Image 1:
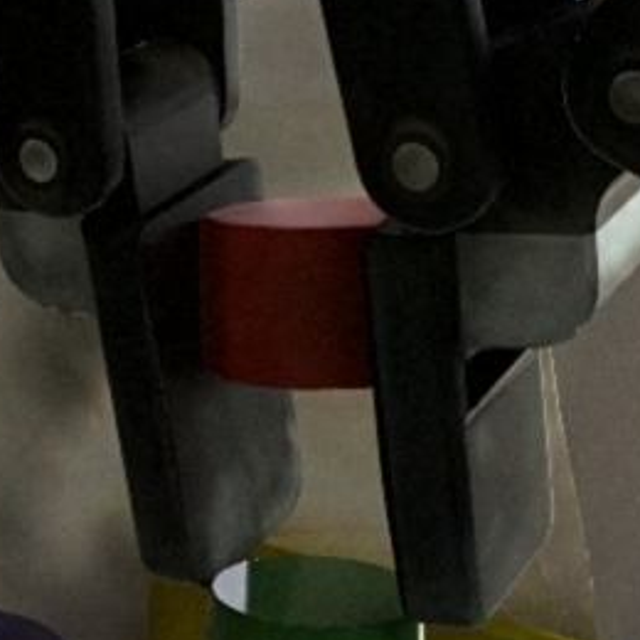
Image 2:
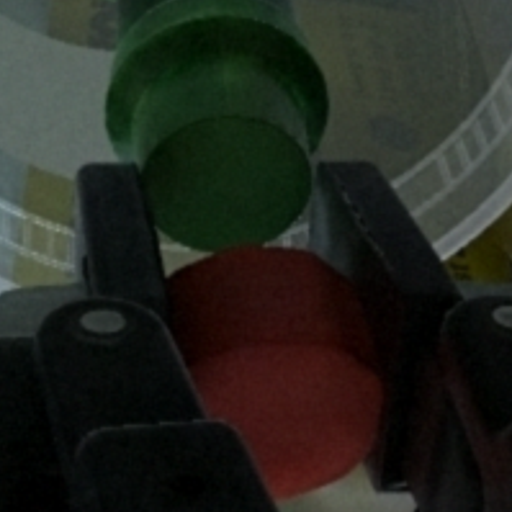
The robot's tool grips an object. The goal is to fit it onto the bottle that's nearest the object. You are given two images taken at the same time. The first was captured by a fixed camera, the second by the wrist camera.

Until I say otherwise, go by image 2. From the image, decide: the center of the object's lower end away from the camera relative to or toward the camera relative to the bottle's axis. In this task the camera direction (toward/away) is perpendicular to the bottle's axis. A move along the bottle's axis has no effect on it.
away
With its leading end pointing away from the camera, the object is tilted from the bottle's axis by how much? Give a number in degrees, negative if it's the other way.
0
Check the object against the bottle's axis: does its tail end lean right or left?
right
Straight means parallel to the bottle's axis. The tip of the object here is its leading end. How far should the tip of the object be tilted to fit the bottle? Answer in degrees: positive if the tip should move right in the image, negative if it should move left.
+5°
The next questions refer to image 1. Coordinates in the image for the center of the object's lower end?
(331, 363)
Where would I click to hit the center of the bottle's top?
(317, 589)
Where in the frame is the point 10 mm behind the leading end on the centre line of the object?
(328, 257)
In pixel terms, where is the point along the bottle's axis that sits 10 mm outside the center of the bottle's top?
(323, 486)
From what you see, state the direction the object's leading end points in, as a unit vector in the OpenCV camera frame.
[0.03, 0.98, 0.19]
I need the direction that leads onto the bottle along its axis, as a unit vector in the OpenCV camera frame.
[-0.04, 0.98, 0.21]
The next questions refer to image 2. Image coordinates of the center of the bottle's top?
(225, 188)
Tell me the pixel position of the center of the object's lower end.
(247, 328)
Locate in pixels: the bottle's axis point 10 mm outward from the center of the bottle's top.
(231, 242)
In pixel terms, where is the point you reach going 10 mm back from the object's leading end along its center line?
(263, 394)
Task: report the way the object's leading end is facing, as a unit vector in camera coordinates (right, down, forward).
[-0.03, -0.59, 0.81]
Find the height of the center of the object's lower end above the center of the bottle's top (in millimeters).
21
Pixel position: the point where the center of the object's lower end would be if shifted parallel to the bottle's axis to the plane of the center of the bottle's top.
(233, 207)
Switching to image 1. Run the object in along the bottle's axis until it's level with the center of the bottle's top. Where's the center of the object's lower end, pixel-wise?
(319, 578)
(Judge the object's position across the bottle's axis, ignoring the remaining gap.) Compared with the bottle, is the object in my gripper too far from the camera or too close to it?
It's too far from the camera.
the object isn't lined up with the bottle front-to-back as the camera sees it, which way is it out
back, away from the camera
